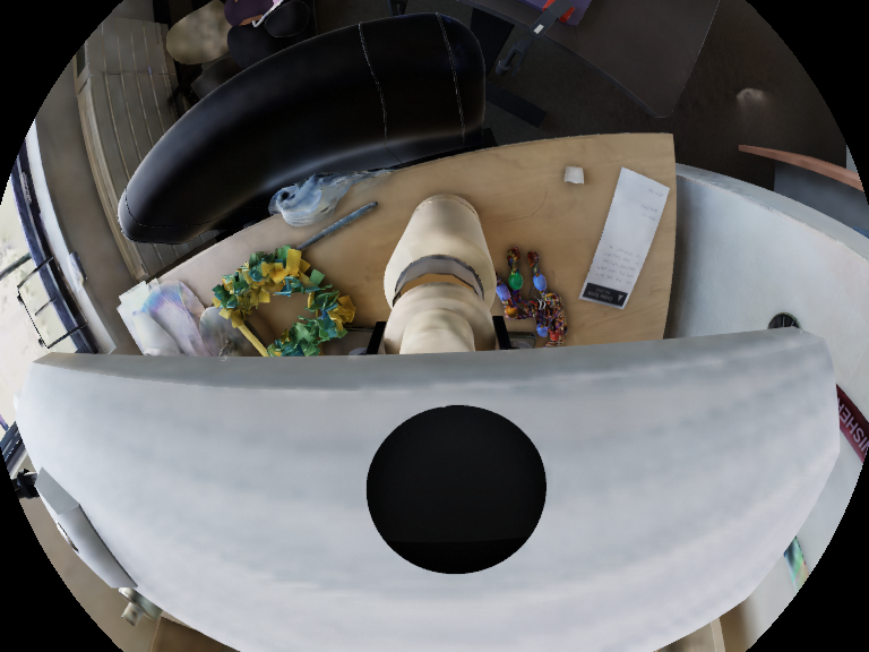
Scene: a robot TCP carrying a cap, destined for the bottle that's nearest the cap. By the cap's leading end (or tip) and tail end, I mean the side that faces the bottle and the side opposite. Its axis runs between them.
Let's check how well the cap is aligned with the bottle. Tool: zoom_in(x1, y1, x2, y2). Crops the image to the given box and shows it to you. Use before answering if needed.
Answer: zoom_in(370, 220, 540, 390)
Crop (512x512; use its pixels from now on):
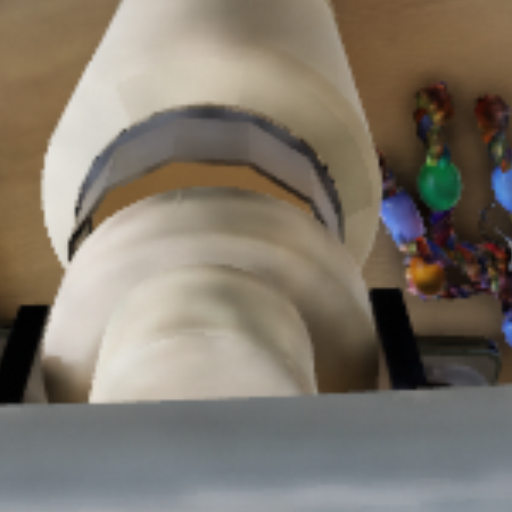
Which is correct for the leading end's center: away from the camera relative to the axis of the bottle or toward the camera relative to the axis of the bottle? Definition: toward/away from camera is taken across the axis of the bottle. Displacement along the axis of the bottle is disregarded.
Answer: Away
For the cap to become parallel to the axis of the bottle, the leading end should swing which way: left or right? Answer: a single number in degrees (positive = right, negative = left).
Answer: 0.6
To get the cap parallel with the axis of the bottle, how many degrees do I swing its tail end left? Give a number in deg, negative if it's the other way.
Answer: 0.6
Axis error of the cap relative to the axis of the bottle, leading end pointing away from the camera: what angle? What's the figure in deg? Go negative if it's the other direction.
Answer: 0.5
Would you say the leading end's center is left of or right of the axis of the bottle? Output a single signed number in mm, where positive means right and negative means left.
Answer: 3
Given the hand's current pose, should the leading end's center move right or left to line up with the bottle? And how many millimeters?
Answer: Left, 3 mm
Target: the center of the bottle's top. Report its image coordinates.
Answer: (204, 284)
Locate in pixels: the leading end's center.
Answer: (213, 326)
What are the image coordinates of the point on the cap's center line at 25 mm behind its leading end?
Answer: (210, 393)
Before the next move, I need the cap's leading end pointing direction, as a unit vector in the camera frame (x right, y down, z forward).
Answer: [0.04, -0.54, 0.84]
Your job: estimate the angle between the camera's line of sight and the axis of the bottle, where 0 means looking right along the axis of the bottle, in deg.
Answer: 31.1 degrees
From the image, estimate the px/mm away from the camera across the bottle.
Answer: 3.8
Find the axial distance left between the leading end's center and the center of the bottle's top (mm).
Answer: 7 mm
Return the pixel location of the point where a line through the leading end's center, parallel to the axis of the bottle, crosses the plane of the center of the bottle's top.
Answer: (214, 310)
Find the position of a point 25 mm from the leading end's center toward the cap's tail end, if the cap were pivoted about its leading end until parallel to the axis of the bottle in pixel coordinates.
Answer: (208, 394)
